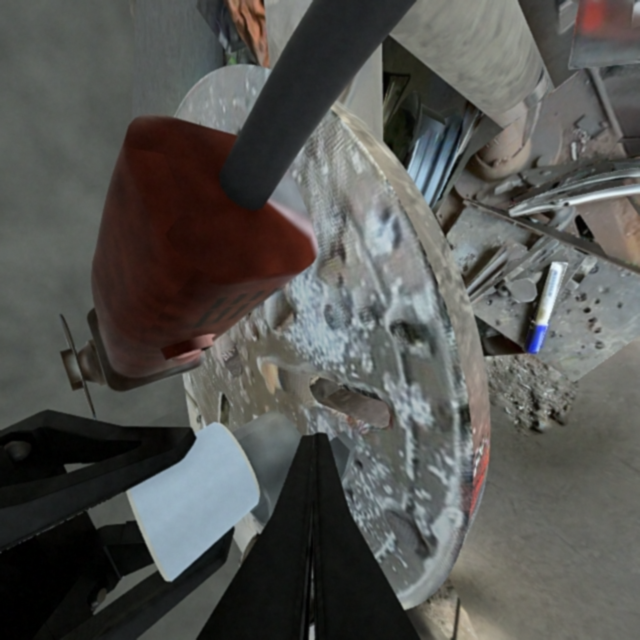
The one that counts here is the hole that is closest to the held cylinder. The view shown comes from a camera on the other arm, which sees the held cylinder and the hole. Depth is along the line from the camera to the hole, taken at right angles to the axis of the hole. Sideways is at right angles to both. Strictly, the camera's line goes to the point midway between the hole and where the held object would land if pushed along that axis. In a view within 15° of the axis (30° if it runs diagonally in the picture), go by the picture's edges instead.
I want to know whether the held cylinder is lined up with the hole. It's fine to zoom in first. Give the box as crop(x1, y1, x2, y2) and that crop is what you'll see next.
crop(130, 370, 360, 600)
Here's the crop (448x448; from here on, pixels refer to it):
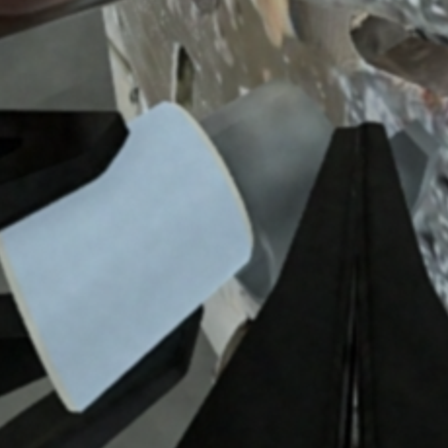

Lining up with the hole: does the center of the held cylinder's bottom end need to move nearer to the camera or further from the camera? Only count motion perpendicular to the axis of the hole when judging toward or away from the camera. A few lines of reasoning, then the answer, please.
Leading end at [208, 174], hole at [224, 216]
Gap along the axis ≈ 1.6 mm
Pushed straight in, it lands at [216, 169]
Its miss has a component of 12.6 px nearer to the camera
Scale that way ≈ 1.29 px/mm
Offset = 12.6 / 1.29 = 9.8 mm
So: Further

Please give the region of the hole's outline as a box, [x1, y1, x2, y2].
[185, 137, 271, 299]

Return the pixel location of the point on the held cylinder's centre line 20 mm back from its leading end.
[106, 249]

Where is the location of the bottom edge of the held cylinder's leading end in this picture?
[253, 255]

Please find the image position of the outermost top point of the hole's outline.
[188, 140]

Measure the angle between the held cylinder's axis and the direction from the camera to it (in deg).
78

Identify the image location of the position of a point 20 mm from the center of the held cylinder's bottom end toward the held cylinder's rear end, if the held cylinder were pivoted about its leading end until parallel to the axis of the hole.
[104, 243]

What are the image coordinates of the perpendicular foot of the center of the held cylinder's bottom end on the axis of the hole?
[217, 221]
